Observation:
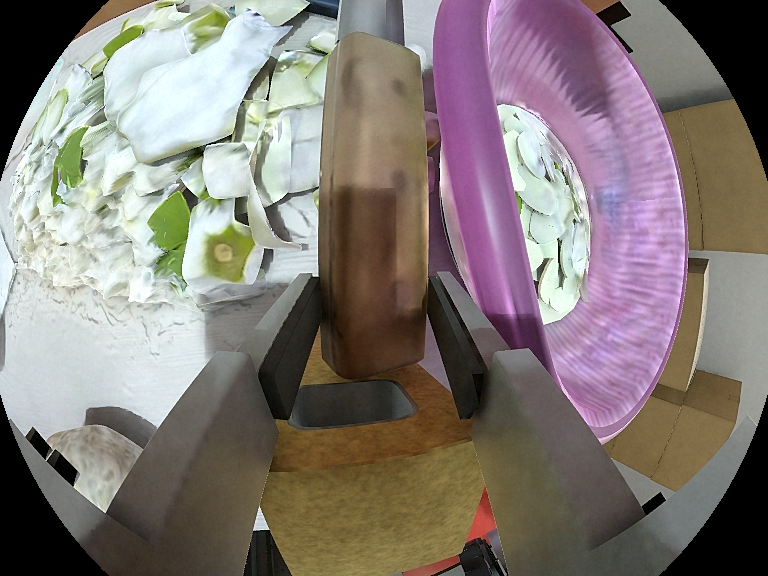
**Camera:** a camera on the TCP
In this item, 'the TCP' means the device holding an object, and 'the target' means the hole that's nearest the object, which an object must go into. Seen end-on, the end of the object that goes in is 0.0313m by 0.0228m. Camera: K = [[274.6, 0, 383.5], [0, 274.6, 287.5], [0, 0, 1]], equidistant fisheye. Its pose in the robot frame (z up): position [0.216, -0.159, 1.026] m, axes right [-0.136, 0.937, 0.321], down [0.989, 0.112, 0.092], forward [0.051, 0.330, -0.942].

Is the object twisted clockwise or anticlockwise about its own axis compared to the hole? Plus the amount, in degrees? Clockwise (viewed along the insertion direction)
anticlockwise, 15°

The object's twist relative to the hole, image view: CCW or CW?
CCW

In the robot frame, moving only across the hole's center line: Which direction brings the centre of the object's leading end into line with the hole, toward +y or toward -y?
-y

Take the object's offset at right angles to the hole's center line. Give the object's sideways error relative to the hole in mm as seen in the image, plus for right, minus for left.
+7 mm

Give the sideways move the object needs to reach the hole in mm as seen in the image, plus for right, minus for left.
-7 mm

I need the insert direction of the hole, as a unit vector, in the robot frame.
[0.99, 0.14, 0.00]

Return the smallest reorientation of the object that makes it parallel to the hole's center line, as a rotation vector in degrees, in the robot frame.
[0, -3, -1]

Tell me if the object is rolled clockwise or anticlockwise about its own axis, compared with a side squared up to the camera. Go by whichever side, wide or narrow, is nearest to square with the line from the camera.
anticlockwise

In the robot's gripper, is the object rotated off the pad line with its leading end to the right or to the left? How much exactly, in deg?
left, 1°

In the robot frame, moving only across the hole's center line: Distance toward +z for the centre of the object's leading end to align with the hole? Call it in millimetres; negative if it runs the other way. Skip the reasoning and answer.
+15

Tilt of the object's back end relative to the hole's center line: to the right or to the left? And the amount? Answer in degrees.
0°

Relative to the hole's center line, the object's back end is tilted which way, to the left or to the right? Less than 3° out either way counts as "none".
none

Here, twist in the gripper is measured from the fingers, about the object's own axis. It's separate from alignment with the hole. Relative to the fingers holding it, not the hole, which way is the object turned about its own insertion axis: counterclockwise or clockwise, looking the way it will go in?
Counterclockwise

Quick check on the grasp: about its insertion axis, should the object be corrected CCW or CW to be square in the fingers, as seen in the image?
CW

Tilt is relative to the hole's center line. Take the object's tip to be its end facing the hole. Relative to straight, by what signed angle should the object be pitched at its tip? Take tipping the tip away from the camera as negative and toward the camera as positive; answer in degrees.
+3°

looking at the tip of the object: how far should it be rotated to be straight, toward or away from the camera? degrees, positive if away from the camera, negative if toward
-3°

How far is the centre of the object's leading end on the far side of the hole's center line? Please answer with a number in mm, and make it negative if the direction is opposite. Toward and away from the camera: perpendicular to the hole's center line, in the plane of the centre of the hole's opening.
+18

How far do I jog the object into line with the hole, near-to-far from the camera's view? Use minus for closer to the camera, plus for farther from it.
-18 mm

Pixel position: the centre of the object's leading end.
[372, 360]

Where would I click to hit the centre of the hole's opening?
[349, 401]

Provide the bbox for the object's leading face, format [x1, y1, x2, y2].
[322, 344, 423, 382]

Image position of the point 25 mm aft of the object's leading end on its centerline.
[371, 286]

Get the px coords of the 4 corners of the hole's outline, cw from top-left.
[293, 386], [391, 379], [419, 414], [291, 428]

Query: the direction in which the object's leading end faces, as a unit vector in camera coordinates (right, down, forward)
[0.00, 0.99, 0.16]

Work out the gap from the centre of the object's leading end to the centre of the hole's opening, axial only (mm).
6 mm

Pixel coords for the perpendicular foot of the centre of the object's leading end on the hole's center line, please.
[348, 383]

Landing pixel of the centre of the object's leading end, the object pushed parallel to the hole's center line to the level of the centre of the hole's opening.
[372, 376]
